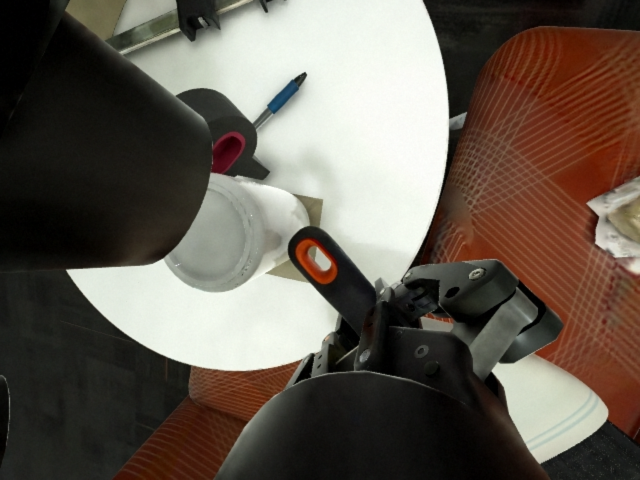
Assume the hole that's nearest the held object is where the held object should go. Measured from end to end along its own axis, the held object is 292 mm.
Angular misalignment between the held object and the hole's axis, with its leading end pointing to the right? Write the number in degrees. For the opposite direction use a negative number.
-1

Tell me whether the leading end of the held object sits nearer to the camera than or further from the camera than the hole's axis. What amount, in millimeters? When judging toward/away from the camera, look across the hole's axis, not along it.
further, 2 mm

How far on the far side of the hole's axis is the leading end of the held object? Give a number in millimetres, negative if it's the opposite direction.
2

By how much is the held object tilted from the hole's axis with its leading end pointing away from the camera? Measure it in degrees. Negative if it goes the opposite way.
0

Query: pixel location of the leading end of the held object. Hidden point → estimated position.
[295, 233]

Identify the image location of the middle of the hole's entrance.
[222, 157]

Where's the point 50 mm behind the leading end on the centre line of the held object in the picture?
[338, 277]

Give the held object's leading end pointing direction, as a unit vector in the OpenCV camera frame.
[-0.70, -0.71, 0.04]

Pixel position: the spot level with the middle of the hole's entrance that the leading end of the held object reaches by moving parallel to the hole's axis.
[224, 157]

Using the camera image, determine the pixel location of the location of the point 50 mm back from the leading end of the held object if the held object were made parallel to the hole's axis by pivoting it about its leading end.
[337, 278]

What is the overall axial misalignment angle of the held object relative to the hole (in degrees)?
1 degree
